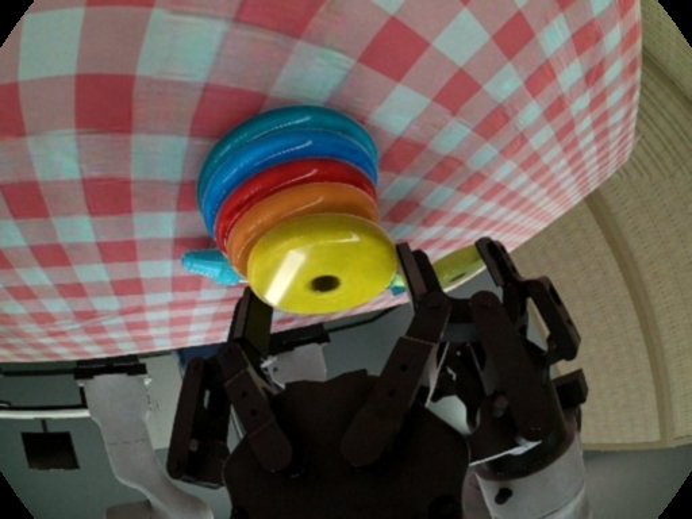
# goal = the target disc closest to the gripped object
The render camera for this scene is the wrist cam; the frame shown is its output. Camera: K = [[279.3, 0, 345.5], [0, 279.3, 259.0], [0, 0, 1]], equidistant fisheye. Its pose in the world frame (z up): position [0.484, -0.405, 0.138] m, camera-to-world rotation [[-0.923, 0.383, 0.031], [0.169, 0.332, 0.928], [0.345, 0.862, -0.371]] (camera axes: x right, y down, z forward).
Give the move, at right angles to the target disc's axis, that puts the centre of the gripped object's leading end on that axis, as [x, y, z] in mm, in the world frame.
[5.7, 4.5, 0.0]
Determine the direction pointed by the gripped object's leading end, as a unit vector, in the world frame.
[-0.15, 0.24, -0.96]
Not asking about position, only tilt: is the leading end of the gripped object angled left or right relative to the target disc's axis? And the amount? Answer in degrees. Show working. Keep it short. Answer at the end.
Leading end at (322, 261)
10 mm back along its center line: (324, 277)
If it were straight, that would be at (328, 278)
The difference has a component of 3.6 px left
At about 1.99 px/mm, that's 3.6 / 1.99 = 1.8 mm
Its tail end leans asin(1.8 / 10) = 10° that way, so its leading end points right
Answer: right, 10°
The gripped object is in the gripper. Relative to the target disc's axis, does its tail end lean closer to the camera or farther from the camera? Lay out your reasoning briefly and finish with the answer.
If it were straight, the gripped object would be seen about 67° from end-on
It's seen about 55° from end-on
Its tail end leans 67 - 55 = 12° closer to the camera, so its leading end points farther from the camera
Answer: closer
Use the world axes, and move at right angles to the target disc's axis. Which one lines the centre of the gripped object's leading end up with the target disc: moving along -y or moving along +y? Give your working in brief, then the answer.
Move right ≈ -5.0 mm, along [-0.99, 0.14, 0.00]
Move farther from the camera ≈ 5.3 mm, along [0.14, 0.99, 0.00]
y: -5.0 × 0.14 + 5.3 × 0.99 = 4.5 mm
Answer: +y
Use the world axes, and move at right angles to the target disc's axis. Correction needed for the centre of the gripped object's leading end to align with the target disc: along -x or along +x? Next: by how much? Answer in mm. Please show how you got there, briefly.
Move right ≈ -5.0 mm, along [-0.99, 0.14, 0.00]
Move farther from the camera ≈ 5.3 mm, along [0.14, 0.99, 0.00]
x: -5.0 × -0.99 + 5.3 × 0.14 = 5.7 mm
Answer: +x, 5.7 mm
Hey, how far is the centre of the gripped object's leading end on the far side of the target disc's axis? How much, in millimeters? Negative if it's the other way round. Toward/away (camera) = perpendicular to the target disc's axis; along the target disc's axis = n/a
-5.3
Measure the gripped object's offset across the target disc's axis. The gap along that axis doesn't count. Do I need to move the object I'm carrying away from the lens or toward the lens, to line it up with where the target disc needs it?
I need to move it away from the lens.
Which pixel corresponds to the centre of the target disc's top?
(308, 251)
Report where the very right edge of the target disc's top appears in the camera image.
(379, 226)
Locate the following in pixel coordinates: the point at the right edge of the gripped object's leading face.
(390, 248)
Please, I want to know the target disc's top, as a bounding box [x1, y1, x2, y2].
[232, 201, 378, 284]
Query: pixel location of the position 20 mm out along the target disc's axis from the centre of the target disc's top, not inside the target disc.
(319, 283)
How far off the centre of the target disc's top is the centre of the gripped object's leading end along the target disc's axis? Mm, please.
10.9 mm
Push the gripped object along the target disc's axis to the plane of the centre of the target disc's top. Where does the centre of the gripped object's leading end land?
(315, 243)
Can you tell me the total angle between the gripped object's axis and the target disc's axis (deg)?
16°
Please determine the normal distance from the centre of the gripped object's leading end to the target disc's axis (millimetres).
7.3 mm
